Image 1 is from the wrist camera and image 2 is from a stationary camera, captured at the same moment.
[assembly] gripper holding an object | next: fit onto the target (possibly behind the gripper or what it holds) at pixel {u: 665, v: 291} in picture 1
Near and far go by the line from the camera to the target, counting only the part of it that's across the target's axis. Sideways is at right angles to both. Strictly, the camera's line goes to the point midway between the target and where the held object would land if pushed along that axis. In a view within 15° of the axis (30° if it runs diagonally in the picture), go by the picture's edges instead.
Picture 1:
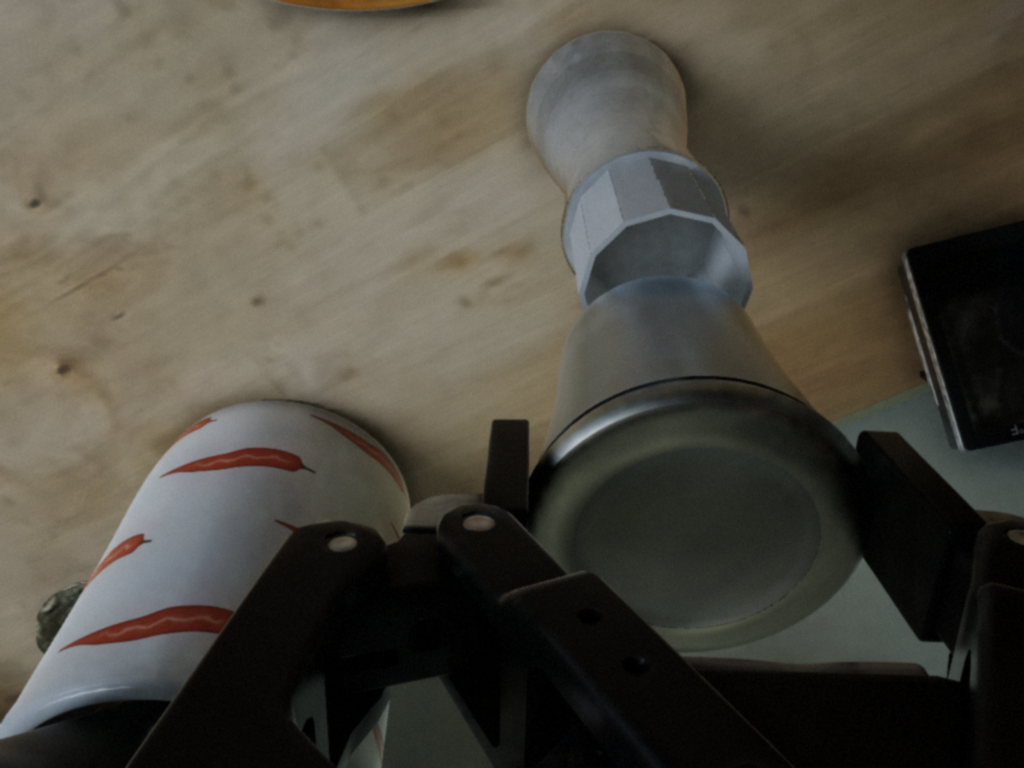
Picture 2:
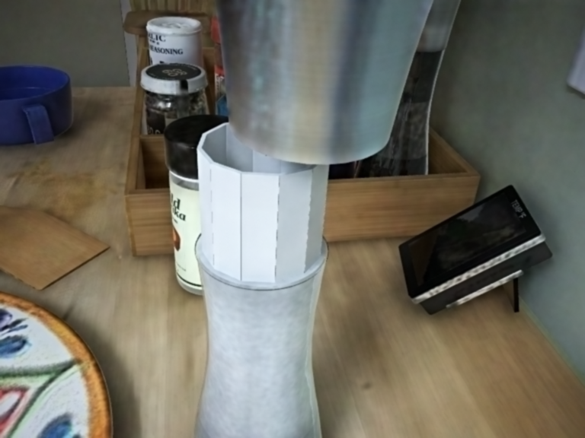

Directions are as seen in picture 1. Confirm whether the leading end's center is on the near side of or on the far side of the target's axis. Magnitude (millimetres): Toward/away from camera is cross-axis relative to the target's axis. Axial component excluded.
far side, 13.2 mm
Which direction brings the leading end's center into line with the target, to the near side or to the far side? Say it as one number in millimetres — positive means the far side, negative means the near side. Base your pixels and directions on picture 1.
-13.2
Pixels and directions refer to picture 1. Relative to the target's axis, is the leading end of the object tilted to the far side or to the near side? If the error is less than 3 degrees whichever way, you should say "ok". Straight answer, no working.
ok
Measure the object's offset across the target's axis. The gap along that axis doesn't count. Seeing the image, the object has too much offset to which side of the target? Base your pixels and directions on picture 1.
The left
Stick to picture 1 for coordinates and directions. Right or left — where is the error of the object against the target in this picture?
Left
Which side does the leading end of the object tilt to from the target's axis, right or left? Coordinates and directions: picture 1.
right
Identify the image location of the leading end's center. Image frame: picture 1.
(659, 363)
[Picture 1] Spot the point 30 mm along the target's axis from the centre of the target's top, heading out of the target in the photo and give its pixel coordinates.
(686, 351)
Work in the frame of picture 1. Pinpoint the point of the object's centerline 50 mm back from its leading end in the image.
(685, 497)
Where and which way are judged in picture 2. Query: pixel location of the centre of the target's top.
(264, 144)
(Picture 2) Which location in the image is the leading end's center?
(309, 125)
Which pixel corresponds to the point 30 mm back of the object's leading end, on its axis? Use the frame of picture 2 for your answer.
(319, 22)
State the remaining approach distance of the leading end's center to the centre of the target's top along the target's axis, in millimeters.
9.7 mm
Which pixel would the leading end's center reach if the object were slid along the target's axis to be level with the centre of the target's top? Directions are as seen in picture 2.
(307, 154)
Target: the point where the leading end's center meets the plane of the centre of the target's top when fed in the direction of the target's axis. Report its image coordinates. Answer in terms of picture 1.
(654, 343)
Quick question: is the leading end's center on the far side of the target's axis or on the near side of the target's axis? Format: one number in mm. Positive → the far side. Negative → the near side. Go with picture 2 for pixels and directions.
-6.0
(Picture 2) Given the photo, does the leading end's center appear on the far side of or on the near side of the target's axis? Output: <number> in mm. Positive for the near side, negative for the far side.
6.0
